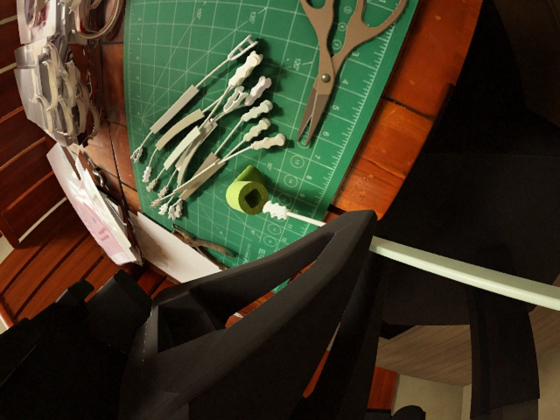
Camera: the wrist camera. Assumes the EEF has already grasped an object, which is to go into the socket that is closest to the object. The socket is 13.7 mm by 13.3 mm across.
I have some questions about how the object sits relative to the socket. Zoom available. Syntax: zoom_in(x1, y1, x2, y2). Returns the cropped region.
zoom_in(210, 160, 310, 260)
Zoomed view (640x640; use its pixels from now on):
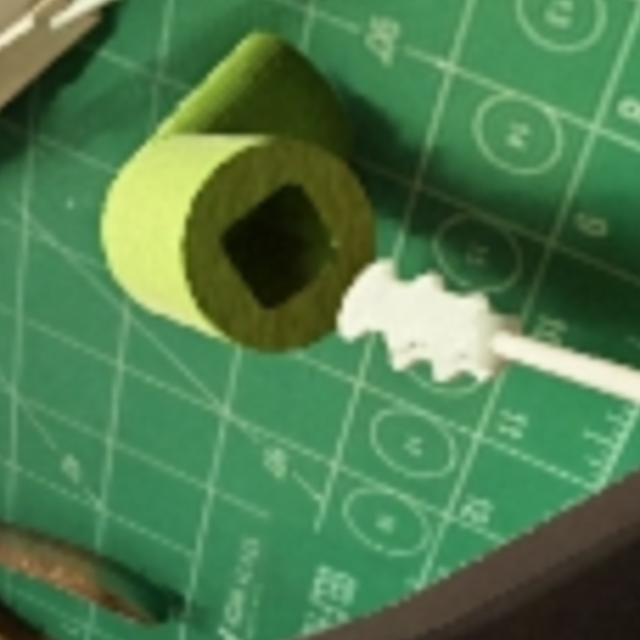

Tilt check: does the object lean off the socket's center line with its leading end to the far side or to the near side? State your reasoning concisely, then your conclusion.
If it were straight, the object would be seen about 27° from end-on
It's seen about 25° from end-on
Its tail end leans 27 - 25 = 2° to the near side, so its leading end points to the far side
Final answer: Far side

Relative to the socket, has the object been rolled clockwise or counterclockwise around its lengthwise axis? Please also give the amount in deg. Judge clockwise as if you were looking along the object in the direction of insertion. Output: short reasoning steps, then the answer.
Across its leading end, its midline runs from (363, 340) to (396, 283)
Matched to the socket, that would run from (354, 332) to (404, 292)
So it's rolled about 23° counterclockwise
Final answer: Counterclockwise, 23°

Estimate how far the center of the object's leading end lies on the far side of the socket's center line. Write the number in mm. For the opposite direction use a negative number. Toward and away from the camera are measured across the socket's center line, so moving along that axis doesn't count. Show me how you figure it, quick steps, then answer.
Leading end at (379, 312), socket at (281, 246)
Gap along the axis ≈ 25.0 mm
Pushed straight in, it lands at (297, 289)
Its miss has a component of 26.2 px to the far side
Scale that way ≈ 6.89 px/mm
Offset = 26.2 / 6.89 = 3.8 mm
Final answer: 3.8

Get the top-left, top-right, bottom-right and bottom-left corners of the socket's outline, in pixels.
(214, 237), (295, 175), (346, 255), (268, 317)

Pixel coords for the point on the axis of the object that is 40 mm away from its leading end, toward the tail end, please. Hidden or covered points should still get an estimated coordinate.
(548, 360)

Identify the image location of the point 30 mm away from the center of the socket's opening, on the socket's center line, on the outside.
(380, 268)

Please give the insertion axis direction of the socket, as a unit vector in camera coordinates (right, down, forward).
[-0.48, -0.13, 0.87]

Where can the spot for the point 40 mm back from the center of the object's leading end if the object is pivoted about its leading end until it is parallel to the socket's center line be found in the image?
(560, 362)
